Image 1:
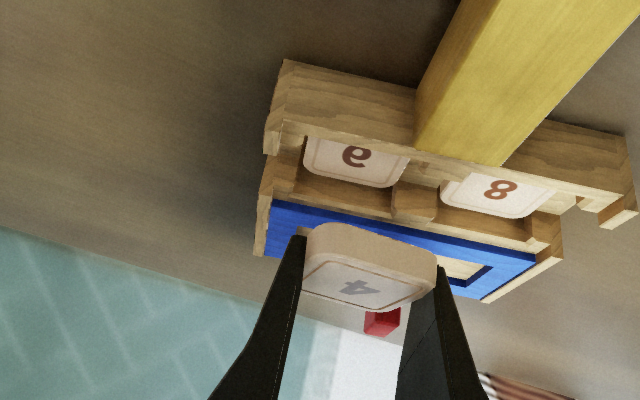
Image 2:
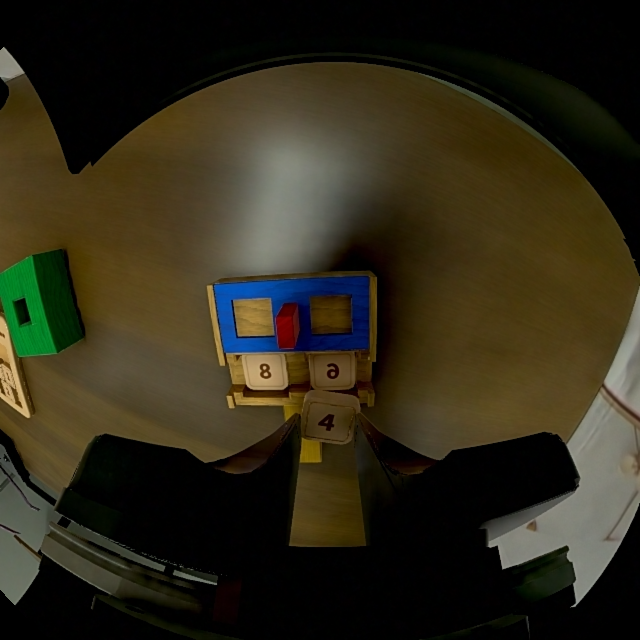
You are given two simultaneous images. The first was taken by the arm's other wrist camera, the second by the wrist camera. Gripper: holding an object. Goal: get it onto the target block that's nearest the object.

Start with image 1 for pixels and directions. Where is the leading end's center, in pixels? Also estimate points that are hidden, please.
(359, 256)
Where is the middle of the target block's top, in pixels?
(356, 156)
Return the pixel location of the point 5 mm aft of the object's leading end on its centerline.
(356, 277)
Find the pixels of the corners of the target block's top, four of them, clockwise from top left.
(313, 113), (423, 138), (392, 191), (300, 172)
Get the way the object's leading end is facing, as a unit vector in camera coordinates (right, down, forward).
[0.16, -0.87, 0.47]
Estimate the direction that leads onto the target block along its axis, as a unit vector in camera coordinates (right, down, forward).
[0.16, -0.86, 0.48]
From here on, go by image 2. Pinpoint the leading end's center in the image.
(328, 414)
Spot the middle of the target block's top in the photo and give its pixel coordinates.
(332, 371)
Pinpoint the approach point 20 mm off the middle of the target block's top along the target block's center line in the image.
(333, 388)
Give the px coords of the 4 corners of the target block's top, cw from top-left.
(307, 350), (355, 348), (355, 389), (310, 391)
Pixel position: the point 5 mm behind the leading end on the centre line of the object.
(328, 419)
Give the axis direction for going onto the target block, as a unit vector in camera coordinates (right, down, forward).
[0.02, -0.31, 0.95]
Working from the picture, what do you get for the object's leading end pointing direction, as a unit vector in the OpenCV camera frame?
[0.02, -0.30, 0.95]
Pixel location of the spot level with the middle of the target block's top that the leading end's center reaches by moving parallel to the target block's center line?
(328, 383)
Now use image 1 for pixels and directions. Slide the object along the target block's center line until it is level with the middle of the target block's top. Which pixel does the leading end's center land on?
(373, 141)
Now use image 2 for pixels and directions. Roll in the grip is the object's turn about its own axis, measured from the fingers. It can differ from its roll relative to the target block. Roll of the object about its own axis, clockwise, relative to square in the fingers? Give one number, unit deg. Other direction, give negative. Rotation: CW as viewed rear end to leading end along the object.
+12
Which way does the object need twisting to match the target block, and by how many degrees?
Counterclockwise, 13°
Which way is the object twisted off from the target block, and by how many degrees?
Clockwise, 13°
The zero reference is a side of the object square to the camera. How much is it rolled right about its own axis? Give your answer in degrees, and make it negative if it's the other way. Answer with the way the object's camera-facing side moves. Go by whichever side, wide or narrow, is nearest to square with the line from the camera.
+11
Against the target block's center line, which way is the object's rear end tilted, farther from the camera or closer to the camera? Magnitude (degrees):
Closer, 1°
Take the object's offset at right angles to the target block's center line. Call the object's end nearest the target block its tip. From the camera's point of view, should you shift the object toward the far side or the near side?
The near side
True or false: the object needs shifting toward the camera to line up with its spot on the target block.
True
